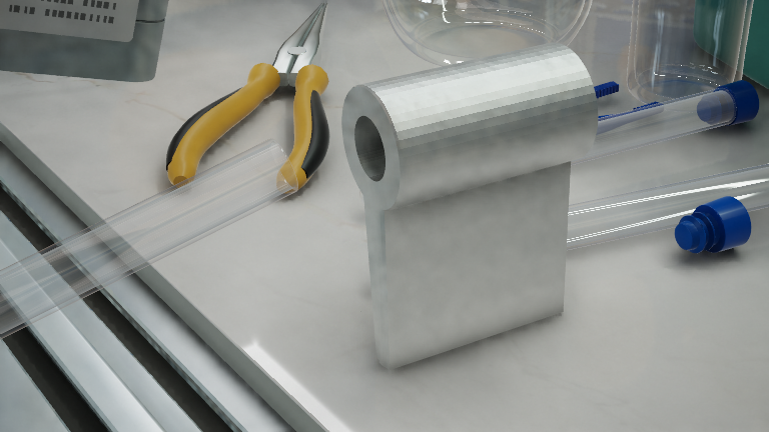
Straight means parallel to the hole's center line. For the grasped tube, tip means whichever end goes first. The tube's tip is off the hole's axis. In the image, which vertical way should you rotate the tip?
Down

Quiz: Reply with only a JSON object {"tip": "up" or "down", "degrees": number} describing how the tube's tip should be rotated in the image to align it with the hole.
{"tip": "down", "degrees": 12.2}

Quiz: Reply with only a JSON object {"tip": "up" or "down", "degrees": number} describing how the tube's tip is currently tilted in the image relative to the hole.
{"tip": "up", "degrees": 12.2}

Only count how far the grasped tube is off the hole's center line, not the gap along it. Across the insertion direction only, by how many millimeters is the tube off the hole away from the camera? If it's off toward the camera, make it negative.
+5.2 mm

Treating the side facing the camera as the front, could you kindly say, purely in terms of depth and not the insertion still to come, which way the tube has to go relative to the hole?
Toward the front

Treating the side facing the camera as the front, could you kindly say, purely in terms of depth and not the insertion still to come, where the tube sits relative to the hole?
Behind it

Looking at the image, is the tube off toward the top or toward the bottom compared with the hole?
It's off toward the top of the image.

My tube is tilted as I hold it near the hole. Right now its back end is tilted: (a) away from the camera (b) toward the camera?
a
